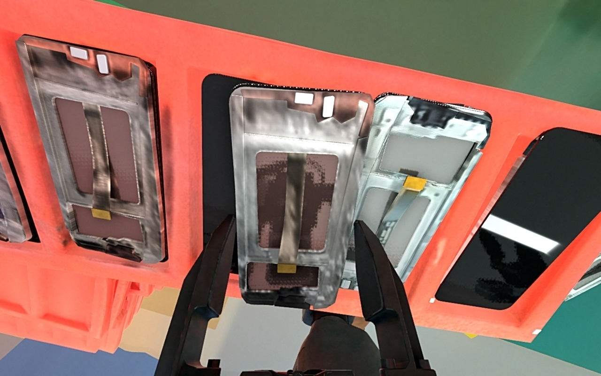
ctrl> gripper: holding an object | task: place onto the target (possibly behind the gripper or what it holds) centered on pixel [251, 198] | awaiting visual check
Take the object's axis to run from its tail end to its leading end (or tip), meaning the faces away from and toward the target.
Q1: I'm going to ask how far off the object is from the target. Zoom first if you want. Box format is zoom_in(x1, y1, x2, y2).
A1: zoom_in(80, 0, 440, 360)
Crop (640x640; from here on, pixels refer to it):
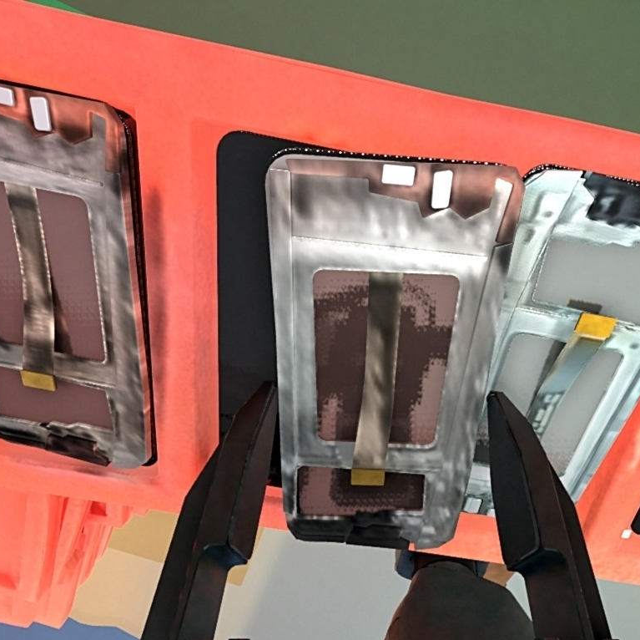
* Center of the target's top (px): (304, 353)
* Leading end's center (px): (381, 393)
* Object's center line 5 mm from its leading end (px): (381, 402)
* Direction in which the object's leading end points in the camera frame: [-0.03, -0.45, 0.89]
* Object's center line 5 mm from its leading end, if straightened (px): (380, 401)
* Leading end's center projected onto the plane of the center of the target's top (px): (385, 362)

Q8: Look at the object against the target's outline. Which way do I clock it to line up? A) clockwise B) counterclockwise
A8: A

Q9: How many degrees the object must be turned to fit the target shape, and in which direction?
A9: 6° clockwise

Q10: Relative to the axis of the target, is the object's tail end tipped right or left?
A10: Right

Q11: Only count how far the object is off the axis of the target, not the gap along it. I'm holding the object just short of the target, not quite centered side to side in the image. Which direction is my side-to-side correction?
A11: Leftward.

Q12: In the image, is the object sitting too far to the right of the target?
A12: Yes
